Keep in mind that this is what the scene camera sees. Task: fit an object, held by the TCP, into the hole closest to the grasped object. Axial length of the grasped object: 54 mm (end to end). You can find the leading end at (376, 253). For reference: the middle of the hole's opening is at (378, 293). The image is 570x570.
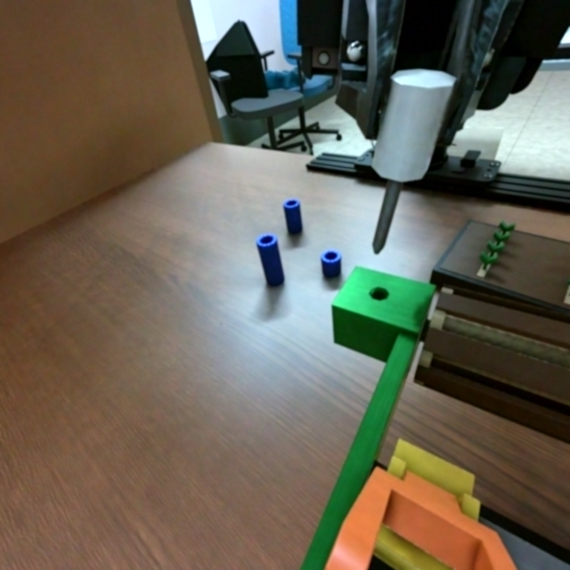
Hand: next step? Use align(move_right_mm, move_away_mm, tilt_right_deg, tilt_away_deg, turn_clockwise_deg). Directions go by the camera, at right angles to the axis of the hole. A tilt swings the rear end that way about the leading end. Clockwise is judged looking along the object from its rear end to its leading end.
align(2.2, 5.8, -8, 2, 0)
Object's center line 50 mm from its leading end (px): (418, 97)
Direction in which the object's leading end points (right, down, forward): [0.02, 0.67, 0.74]
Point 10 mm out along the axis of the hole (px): (380, 276)
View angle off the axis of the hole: 45°
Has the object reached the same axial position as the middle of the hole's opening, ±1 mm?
No
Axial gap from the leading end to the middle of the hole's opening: 26.2 mm
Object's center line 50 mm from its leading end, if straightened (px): (387, 95)
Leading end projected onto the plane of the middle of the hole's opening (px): (372, 303)
